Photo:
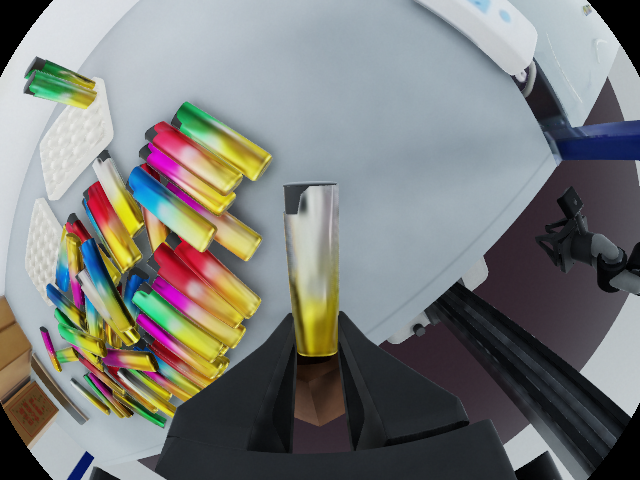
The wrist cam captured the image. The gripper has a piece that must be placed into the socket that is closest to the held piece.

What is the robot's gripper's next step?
Tilt the piece's back end 5° to the left and 8° away from the viewer, pivoting on its leading end. Shift the piece 5 mm to the left. Then push it straight in.

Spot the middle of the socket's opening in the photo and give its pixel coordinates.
(309, 357)

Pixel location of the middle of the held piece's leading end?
(317, 350)

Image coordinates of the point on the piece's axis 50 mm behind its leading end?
(313, 260)

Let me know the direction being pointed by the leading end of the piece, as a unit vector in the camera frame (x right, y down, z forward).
[0.03, 0.95, 0.32]

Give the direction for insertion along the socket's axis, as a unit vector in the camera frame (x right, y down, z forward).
[0.14, 0.97, 0.20]

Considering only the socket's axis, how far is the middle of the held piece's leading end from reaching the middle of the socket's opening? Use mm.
3 mm

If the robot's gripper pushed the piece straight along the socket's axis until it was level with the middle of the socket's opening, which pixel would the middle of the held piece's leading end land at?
(318, 355)
